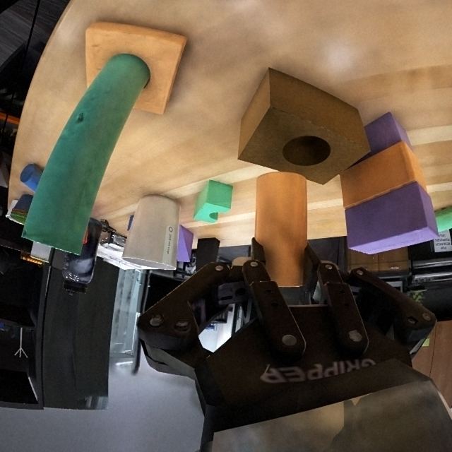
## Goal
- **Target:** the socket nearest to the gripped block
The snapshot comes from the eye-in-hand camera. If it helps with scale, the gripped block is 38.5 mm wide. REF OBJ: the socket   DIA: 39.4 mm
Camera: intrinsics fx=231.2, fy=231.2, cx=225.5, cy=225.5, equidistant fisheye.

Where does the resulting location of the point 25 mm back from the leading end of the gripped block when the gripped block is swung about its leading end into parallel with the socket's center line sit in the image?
x=281, y=211
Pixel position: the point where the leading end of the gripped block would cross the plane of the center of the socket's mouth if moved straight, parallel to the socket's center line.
x=280, y=153
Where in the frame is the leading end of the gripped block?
x=281, y=180
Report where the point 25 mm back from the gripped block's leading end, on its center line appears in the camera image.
x=281, y=213
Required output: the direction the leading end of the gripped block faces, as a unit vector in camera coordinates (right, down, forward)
[0.06, -0.99, 0.13]
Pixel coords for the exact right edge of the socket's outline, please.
x=330, y=151
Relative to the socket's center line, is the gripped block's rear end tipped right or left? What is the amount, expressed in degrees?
1 degree left
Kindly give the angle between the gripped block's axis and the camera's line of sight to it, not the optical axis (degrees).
71
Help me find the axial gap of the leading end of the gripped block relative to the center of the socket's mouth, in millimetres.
25.2
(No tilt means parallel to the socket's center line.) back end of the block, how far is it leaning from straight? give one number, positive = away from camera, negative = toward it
+12°
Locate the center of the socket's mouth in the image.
x=306, y=152
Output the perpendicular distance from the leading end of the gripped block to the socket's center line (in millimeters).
20.8
